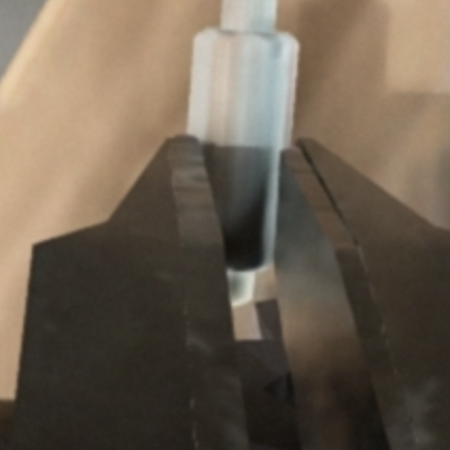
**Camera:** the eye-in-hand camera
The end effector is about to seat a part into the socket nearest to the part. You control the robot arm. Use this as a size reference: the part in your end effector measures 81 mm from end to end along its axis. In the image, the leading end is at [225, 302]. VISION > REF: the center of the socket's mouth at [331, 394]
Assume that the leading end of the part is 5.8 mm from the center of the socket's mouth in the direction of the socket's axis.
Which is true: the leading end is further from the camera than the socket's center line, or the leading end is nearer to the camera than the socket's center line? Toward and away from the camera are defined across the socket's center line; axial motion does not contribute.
further
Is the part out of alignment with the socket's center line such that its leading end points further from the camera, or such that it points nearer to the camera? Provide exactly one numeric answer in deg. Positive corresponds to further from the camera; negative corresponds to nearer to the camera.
-1
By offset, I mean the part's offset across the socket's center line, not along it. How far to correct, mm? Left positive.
-9.6 mm
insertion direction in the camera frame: [-0.08, 0.98, 0.18]
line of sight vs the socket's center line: 72°
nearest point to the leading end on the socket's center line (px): [338, 327]
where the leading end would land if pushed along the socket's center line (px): [219, 366]
